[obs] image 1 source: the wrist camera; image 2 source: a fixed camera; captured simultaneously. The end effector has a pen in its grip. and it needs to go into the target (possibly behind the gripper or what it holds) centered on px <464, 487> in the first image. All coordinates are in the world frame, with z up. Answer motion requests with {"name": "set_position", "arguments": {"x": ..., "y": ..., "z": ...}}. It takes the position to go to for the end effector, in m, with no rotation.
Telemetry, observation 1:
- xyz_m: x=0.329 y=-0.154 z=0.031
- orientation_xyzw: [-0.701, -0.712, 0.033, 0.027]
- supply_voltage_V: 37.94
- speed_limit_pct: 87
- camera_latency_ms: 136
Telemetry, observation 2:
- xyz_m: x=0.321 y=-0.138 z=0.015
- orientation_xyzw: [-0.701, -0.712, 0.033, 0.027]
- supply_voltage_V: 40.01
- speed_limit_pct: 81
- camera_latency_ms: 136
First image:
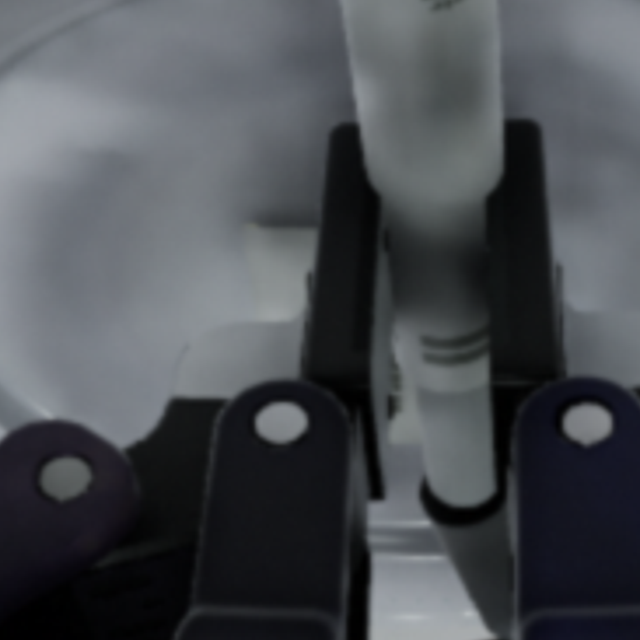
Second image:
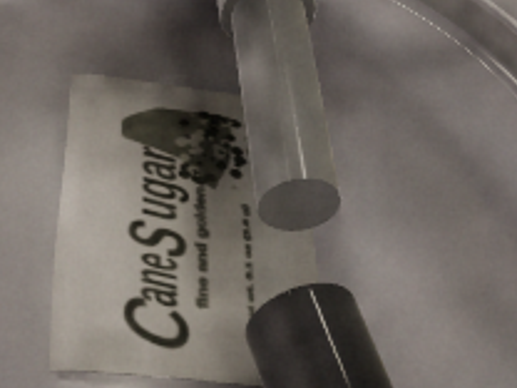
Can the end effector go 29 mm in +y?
{"name": "set_position", "arguments": {"x": 0.321, "y": -0.109, "z": 0.015}}
